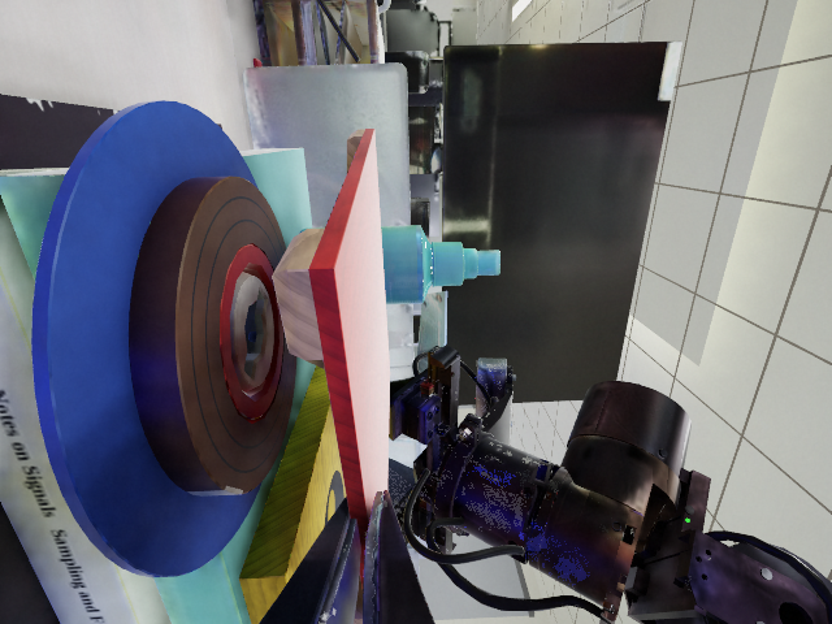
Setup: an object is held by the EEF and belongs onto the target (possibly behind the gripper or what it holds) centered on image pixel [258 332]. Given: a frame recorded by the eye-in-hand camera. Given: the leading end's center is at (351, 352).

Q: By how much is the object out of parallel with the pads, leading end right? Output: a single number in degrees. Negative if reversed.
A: -89
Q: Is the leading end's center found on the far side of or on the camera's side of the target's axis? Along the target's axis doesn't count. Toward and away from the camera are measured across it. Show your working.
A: Leading end at (351, 352), target at (258, 332)
Gap along the axis ≈ 26.4 mm
Pushed straight on, it lands at (277, 354)
Its miss has a component of 18.3 px away from the camera
Scale that way ≈ 0.98 px/mm
Offset = 18.3 / 0.98 = 18.7 mm
Answer: far side
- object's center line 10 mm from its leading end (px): (378, 351)
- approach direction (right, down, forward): [-1.00, 0.03, -0.02]
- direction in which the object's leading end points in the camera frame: [-1.00, 0.03, -0.02]
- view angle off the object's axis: 82°
